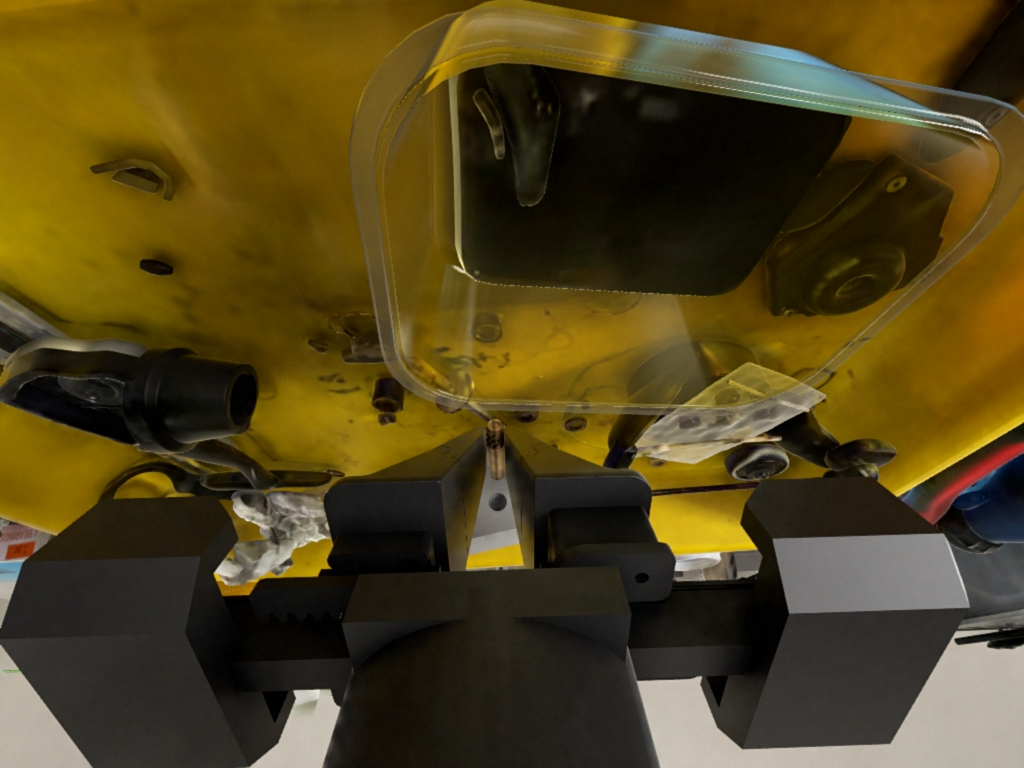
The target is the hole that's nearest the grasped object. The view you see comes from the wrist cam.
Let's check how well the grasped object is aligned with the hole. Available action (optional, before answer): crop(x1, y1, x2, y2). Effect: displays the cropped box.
crop(420, 400, 550, 530)
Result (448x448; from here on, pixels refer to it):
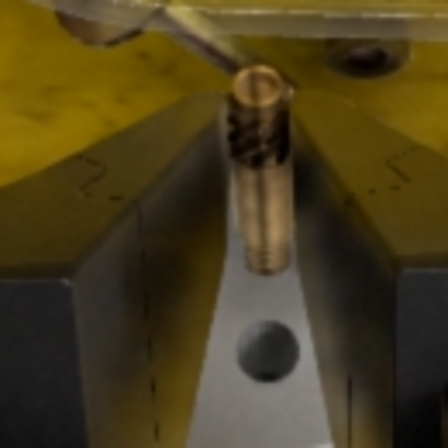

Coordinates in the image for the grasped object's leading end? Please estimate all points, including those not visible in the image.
(267, 254)

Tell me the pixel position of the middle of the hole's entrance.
(267, 351)

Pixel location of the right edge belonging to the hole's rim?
(300, 351)

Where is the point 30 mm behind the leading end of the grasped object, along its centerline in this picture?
(258, 102)

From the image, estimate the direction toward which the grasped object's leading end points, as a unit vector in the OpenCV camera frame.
[0.01, 0.72, 0.69]

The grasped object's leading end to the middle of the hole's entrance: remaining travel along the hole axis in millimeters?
13 mm

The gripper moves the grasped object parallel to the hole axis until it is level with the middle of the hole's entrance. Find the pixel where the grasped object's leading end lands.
(266, 294)

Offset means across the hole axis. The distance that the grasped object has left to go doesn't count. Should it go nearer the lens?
Yes

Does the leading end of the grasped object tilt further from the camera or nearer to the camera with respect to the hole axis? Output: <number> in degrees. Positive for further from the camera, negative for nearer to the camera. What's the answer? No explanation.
-10.6

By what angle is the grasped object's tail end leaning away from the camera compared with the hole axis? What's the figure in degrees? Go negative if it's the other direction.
10.6

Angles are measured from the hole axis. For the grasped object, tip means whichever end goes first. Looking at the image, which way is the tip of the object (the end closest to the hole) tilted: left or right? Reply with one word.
right

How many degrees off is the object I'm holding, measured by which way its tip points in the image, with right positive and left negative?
2.2°

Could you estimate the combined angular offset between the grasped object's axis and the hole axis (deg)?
10.8°
